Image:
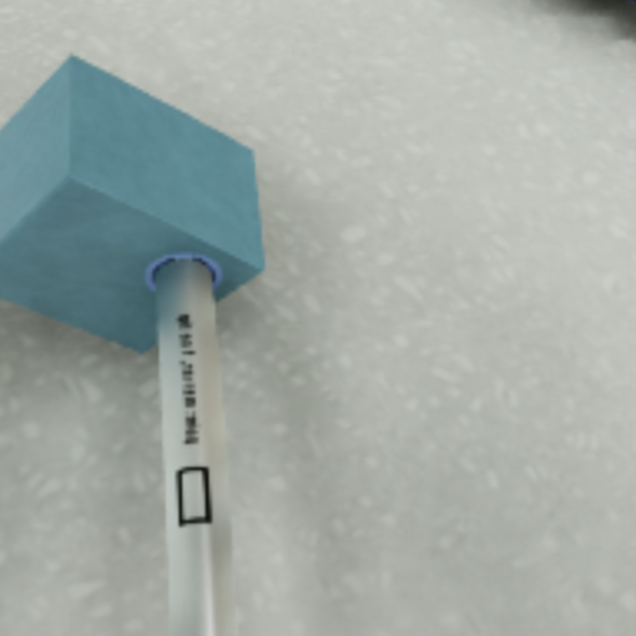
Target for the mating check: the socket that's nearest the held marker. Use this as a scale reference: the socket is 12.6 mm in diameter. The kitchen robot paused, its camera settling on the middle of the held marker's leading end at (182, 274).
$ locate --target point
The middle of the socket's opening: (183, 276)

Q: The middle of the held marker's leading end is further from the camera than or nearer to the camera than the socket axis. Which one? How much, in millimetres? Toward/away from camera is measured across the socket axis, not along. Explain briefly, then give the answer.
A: Leading end at (182, 274), socket at (183, 276)
Gap along the axis ≈ 1.9 mm
Pushed straight in, it lands at (182, 266)
Its miss has a component of 9.7 px nearer to the camera
Scale that way ≈ 3.05 px/mm
Offset = 9.7 / 3.05 = 3.2 mm
Answer: 3.2 mm nearer

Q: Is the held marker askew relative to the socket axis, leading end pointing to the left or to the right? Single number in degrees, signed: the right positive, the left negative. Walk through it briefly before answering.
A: Leading end at (182, 274)
50 mm back along its center line: (198, 494)
If it were straight, that would be at (190, 511)
The difference has a component of 7.6 px to the right
At about 5.91 px/mm, that's 7.6 / 5.91 = 1.3 mm
Its rear end leans asin(1.3 / 50) = 1° that way, so its leading end points to the left
Answer: -1

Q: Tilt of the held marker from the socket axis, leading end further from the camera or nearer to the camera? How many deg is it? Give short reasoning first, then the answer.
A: If it were straight, the held marker would be seen about 54° from end-on
It's seen about 47° from end-on
Its rear end leans 54 - 47 = 7° nearer to the camera, so its leading end points further from the camera
Answer: 7° further
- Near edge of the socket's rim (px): (182, 257)
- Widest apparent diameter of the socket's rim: 65 px
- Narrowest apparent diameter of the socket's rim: 38 px
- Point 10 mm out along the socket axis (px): (185, 318)
